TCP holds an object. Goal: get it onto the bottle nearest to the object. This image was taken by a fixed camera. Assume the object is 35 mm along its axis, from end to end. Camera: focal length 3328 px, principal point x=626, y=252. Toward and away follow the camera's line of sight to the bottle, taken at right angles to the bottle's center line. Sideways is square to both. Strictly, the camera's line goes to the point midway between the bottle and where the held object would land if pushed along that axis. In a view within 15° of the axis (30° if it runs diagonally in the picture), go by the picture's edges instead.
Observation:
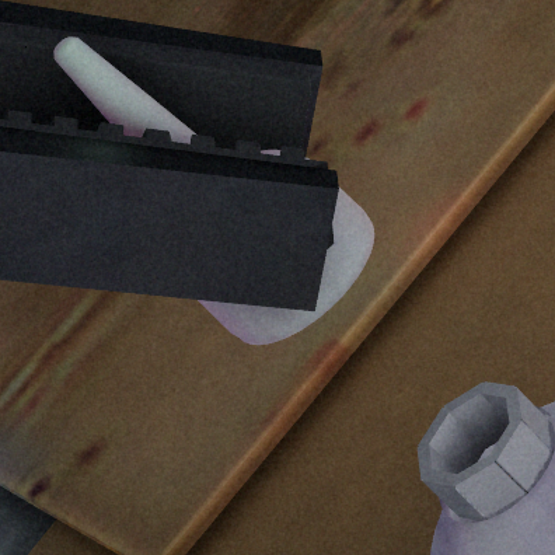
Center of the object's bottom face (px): x=308, y=281
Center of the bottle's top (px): x=468, y=432
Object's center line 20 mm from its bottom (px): x=172, y=147
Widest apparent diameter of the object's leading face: 178 px
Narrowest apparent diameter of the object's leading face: 91 px
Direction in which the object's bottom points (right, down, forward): [0.56, 0.61, 0.57]
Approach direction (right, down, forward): [0.55, 0.62, 0.56]
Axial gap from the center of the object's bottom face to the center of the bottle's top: 2.3 cm
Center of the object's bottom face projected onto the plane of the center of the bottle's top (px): x=450, y=425
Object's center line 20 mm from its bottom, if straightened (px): x=174, y=144
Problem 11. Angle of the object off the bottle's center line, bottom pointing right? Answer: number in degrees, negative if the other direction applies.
1.0
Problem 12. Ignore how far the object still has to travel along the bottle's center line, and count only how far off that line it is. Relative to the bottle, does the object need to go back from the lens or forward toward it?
Forward toward the lens, 3 mm.
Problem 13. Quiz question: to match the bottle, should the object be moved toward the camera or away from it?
Toward it
